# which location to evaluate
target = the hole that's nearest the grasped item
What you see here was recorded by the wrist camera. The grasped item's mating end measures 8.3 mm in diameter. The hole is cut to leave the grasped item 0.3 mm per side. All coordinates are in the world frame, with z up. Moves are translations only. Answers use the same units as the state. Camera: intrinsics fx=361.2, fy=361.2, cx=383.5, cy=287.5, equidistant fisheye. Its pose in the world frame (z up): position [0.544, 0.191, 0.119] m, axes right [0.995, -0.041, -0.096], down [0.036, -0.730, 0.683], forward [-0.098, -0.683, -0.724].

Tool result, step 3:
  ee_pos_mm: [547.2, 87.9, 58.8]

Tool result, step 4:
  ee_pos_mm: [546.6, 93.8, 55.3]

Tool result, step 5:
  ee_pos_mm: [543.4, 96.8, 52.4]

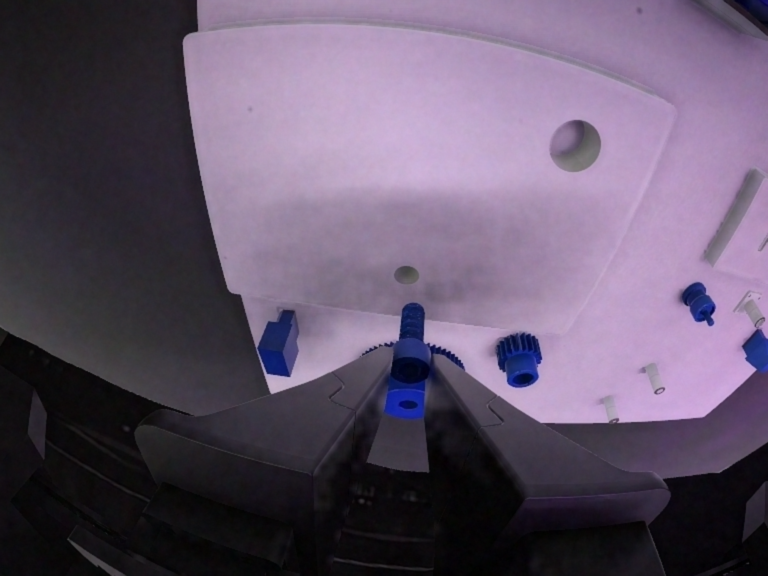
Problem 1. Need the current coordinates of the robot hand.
[543.4, 96.8, 52.4]
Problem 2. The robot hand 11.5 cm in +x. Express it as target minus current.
[115.0, 0.0, 0.0]
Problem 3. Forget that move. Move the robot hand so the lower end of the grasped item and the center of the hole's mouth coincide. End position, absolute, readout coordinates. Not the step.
[540.4, 105.4, 42.9]
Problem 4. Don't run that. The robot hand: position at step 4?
[546.6, 93.8, 55.3]
